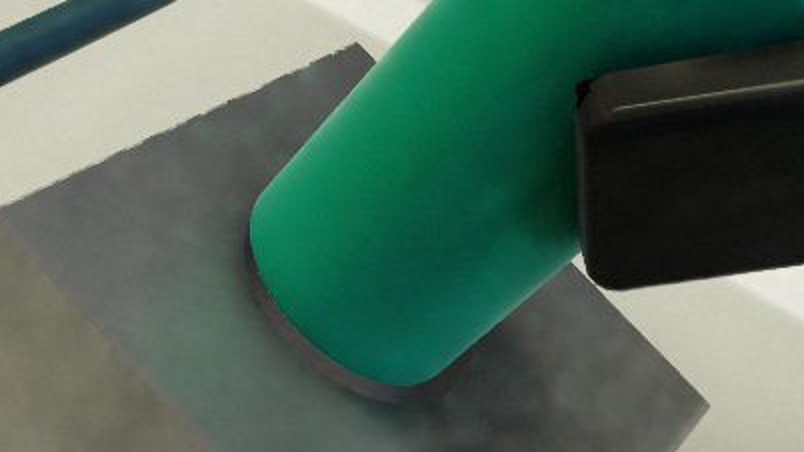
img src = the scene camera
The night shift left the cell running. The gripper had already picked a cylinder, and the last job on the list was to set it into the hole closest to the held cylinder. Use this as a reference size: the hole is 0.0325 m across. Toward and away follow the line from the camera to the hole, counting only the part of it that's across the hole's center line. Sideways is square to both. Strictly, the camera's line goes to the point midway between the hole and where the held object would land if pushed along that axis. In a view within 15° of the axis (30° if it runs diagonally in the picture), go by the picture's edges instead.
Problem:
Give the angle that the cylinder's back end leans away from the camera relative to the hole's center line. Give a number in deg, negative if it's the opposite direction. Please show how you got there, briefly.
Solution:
If it were straight, the cylinder would be seen about 53° from end-on
It's seen about 55° from end-on
Its back end leans 55 - 53 = 2° away from the camera, so its leading end points towards the camera
Answer: 2

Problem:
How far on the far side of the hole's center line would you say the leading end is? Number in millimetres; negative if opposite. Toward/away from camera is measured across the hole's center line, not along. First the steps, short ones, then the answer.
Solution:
Leading end at (351, 281), hole at (362, 291)
Gap along the axis ≈ 1.3 mm
Pushed straight in, it lands at (346, 288)
Its miss has a component of 7.6 px towards the camera
Scale that way ≈ 5.08 px/mm
Offset = 7.6 / 5.08 = 1.5 mm
Answer: -1.5

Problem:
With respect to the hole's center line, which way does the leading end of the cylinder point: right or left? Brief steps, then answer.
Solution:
Leading end at (351, 281)
30 mm back along its center line: (519, 116)
If it were straight, that would be at (501, 108)
The difference has a component of 19.1 px right
At about 9.51 px/mm, that's 19.1 / 9.51 = 2.0 mm
Its back end leans asin(2.0 / 30) = 4° that way, so its leading end points left
Answer: Left
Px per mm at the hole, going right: 8.2
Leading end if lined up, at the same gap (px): (367, 285)
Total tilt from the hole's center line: 5°
